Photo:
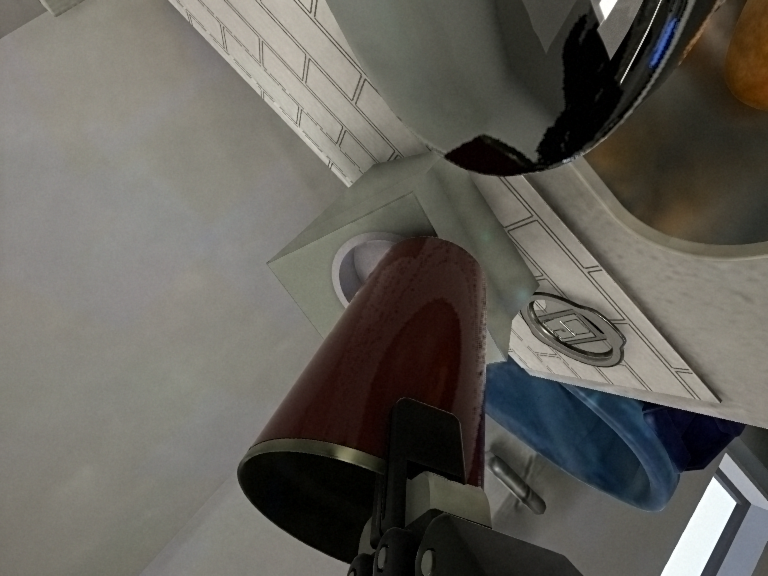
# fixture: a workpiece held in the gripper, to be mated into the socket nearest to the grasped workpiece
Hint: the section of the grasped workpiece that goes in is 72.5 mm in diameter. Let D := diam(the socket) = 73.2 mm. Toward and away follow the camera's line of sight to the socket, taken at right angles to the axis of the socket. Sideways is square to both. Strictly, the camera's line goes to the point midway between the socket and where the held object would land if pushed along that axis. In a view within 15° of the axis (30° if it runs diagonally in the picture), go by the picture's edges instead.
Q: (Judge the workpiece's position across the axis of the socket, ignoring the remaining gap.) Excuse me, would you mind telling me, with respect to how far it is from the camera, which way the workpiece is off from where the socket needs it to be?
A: Too near the camera

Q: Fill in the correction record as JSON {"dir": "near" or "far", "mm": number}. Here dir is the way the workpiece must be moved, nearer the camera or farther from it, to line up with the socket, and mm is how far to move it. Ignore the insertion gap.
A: {"dir": "far", "mm": 25}

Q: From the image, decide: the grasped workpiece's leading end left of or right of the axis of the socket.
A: Right

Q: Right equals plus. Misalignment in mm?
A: 23 mm

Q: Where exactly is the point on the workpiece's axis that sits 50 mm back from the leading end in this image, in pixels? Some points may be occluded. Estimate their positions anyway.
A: (411, 339)

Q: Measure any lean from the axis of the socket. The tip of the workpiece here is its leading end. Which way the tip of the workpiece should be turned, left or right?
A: It should be turned to the right.

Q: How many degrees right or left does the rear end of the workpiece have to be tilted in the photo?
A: 3.8° left.

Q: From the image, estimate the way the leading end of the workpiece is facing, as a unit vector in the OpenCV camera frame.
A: [0.28, -0.59, 0.76]

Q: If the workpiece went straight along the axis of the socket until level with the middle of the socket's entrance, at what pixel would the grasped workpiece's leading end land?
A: (433, 277)

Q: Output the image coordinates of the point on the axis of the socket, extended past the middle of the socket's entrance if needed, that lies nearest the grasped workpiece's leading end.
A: (384, 294)

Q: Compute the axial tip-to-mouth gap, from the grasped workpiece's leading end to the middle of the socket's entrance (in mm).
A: 8 mm

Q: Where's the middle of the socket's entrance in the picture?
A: (388, 288)

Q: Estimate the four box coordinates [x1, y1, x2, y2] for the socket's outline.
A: [339, 240, 440, 330]

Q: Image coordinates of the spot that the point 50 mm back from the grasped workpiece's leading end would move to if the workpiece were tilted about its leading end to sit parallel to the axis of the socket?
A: (407, 335)

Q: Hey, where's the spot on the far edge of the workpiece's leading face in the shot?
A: (409, 318)

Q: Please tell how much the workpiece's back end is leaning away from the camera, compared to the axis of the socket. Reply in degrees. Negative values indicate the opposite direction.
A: +1.2

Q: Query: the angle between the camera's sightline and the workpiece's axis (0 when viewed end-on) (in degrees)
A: 37.8 degrees
